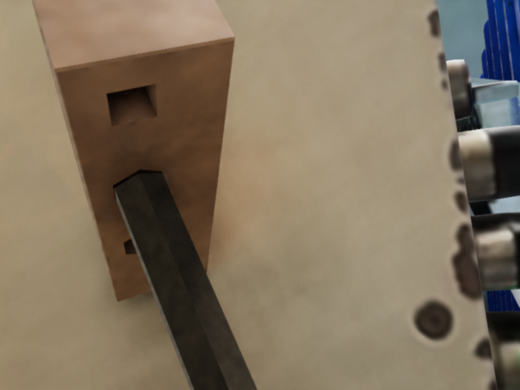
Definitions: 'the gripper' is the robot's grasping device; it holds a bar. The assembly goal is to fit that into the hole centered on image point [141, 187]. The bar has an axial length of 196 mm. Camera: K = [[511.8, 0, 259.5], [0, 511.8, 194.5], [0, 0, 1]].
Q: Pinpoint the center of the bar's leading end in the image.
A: (139, 187)
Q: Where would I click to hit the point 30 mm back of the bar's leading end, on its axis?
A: (202, 340)
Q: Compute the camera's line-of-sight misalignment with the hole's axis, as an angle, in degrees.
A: 57°
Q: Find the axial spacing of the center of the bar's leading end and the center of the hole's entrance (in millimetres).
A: 5.9 mm
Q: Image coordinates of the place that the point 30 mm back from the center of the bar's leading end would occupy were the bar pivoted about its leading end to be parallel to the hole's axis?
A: (193, 339)
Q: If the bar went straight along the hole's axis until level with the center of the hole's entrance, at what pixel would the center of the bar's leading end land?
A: (130, 162)
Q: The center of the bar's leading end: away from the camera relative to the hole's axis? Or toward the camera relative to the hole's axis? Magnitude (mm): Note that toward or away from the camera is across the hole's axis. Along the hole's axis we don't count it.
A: Toward, 9.4 mm
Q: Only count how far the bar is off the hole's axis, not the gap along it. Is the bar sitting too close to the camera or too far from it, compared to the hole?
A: Too close
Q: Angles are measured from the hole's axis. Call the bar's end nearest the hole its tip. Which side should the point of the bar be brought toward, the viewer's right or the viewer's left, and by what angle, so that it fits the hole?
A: The viewer's right, 3°
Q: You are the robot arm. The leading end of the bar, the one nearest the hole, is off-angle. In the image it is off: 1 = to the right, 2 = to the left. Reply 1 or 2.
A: 2
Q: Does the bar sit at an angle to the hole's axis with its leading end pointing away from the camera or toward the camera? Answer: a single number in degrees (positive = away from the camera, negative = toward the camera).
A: -7
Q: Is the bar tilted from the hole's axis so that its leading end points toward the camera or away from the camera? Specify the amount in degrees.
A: Toward, 7°
